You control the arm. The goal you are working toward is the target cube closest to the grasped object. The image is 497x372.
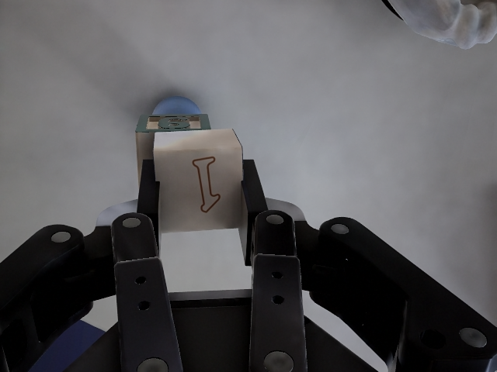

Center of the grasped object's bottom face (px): (196, 166)
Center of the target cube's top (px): (174, 167)
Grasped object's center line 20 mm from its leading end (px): (197, 182)
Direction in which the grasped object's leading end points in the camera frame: [-0.13, -0.32, 0.94]
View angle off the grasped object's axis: 17°
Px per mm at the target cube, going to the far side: 2.4
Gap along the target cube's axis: 2.0 mm
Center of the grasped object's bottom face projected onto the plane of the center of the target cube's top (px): (195, 165)
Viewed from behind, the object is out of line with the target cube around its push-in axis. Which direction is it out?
Counterclockwise
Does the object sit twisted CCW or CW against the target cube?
It sits twisted 2° CCW.
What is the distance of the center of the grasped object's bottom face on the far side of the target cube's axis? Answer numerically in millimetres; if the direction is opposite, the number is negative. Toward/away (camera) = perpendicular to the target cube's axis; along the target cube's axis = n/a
-1.0
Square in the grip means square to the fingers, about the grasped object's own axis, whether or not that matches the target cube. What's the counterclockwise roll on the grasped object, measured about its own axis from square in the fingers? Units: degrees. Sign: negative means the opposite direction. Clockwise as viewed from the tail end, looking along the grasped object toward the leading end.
+3
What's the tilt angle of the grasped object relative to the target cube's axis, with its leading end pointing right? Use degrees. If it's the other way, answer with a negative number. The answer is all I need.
0
